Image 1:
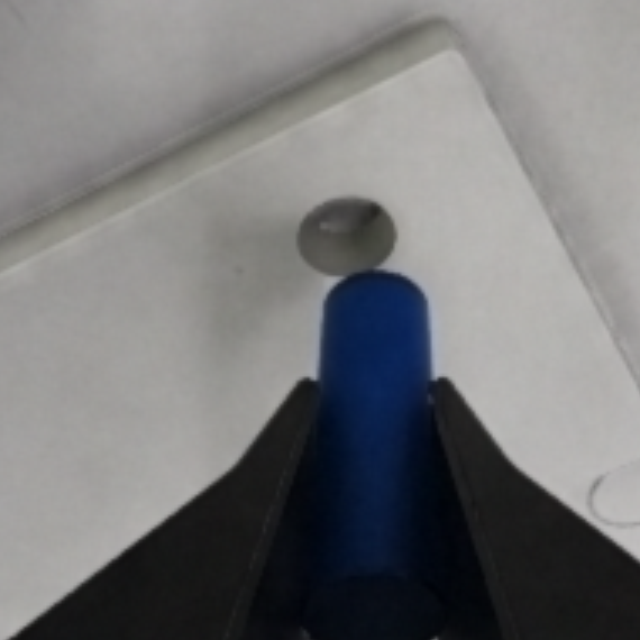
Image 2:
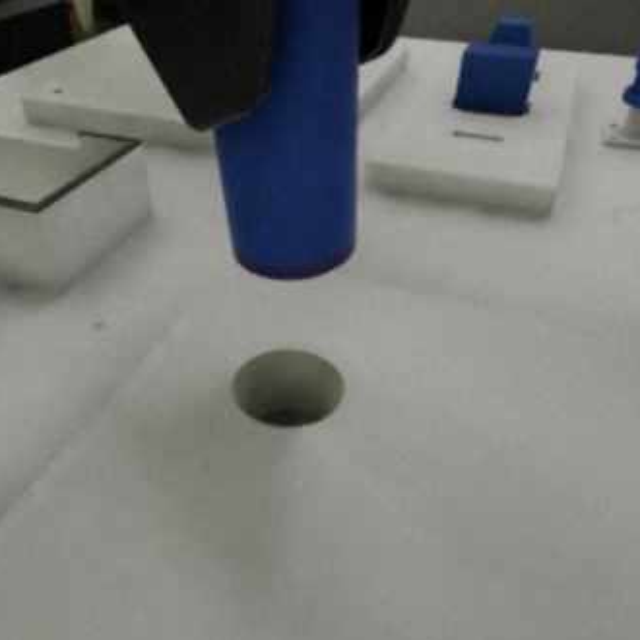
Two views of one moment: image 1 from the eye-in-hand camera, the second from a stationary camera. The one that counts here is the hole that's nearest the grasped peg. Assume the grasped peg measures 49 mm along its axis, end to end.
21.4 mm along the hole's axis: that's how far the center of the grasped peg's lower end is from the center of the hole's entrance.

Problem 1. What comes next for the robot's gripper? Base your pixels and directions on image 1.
Tilt the grasped peg's rear end 5° right, pivoting on its leading end. Move the grasped peg 3 mm left and 2 mm away from the camera. Then slide it straight in.

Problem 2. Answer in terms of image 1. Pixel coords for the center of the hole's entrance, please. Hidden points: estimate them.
(347, 238)

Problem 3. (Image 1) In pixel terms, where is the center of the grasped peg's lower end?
(375, 310)

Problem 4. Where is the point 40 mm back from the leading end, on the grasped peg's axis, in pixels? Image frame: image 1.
(376, 542)

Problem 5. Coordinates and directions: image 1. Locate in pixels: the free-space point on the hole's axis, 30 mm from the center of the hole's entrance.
(361, 363)

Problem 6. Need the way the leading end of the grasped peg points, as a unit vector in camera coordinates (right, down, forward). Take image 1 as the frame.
[-0.03, -0.48, 0.88]

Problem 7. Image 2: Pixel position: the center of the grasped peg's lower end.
(294, 245)

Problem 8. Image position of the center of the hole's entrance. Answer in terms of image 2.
(288, 385)

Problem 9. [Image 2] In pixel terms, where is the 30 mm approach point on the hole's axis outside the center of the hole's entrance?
(289, 196)

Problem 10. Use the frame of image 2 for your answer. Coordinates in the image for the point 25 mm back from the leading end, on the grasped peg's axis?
(279, 31)

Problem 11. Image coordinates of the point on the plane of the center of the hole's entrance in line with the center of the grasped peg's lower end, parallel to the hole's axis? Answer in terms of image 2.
(292, 369)

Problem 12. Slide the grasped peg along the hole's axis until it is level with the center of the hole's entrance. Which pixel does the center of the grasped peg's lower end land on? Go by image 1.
(364, 226)

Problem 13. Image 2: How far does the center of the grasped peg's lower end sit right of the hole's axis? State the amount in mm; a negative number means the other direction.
1

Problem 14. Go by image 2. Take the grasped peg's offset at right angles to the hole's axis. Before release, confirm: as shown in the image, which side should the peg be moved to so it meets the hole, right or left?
Left
